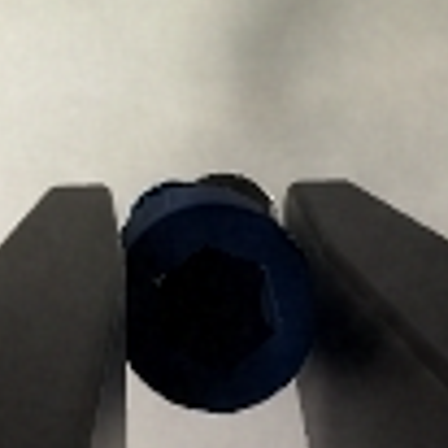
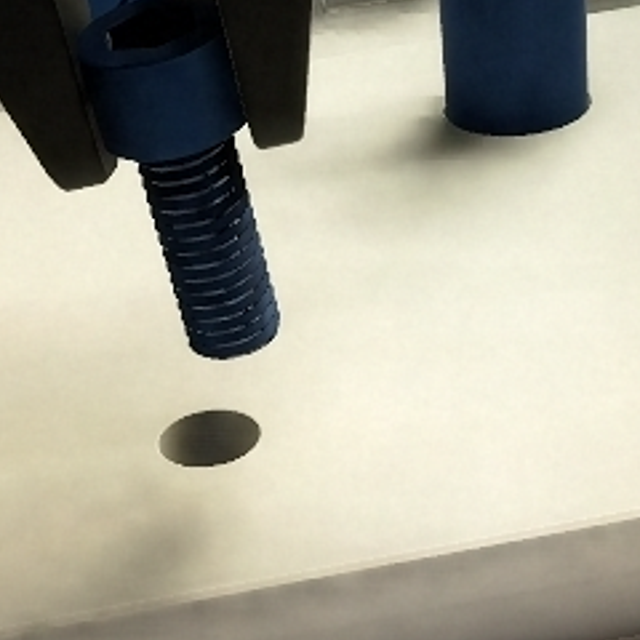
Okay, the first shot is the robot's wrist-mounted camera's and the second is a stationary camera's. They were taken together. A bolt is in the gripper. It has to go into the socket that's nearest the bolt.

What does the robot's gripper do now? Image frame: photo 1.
Tilt the bolt's rear end 6° left and 4° down in the image, pivoting on its leading end. Shift the bolt 3.9 mm right and 1.9 mm down in the image. Then slide it straight in.
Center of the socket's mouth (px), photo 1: [225, 226]
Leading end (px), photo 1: [177, 232]
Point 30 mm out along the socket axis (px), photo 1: [231, 326]
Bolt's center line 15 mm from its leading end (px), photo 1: [194, 267]
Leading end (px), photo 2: [235, 334]
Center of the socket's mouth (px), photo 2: [208, 437]
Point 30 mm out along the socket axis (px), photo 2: [158, 126]
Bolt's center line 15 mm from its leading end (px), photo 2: [194, 182]
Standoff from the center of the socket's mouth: 11.3 mm
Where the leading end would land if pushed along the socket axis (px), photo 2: [251, 444]
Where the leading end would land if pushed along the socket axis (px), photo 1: [179, 202]
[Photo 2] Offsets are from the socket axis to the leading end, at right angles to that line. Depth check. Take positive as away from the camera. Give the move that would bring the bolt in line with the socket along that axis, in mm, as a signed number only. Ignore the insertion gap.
+2.3
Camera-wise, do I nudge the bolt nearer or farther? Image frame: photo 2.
farther
